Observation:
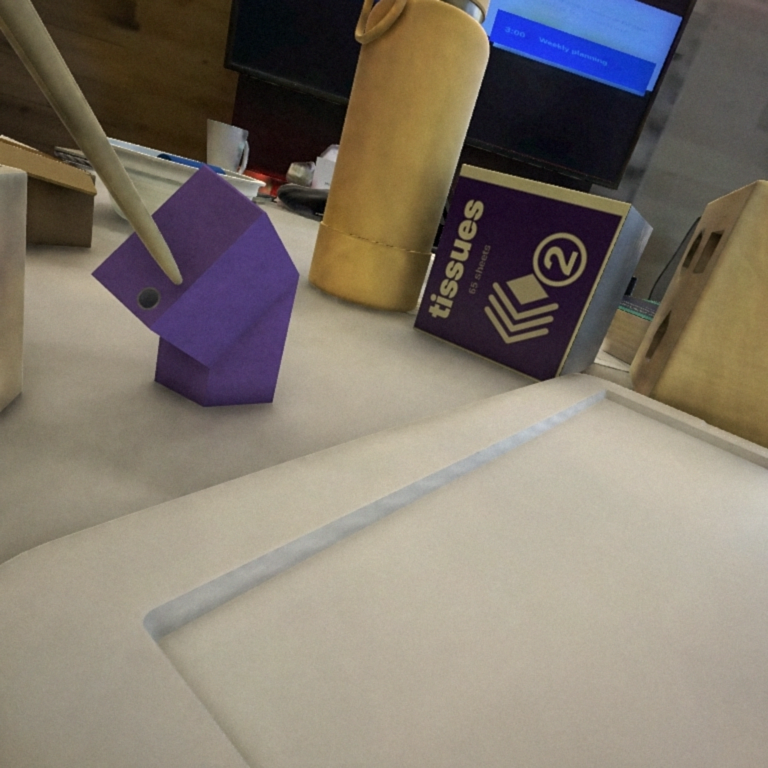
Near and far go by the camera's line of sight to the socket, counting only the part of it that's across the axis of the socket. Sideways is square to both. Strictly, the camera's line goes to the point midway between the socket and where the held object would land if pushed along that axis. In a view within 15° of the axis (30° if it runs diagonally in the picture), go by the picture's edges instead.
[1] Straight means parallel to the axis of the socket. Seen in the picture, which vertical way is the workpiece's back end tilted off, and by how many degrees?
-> Up, 8°
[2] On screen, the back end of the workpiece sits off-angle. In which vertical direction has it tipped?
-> Up
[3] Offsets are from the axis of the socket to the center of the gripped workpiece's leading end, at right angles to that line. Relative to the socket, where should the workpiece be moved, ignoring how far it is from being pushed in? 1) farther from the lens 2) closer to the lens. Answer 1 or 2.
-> 1
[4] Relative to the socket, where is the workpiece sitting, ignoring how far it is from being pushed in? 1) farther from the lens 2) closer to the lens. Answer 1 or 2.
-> 2
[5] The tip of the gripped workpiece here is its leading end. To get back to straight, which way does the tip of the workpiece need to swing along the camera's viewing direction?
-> Toward the camera
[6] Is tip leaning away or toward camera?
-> away
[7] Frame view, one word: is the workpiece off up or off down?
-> up
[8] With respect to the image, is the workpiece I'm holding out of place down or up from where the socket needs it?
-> up
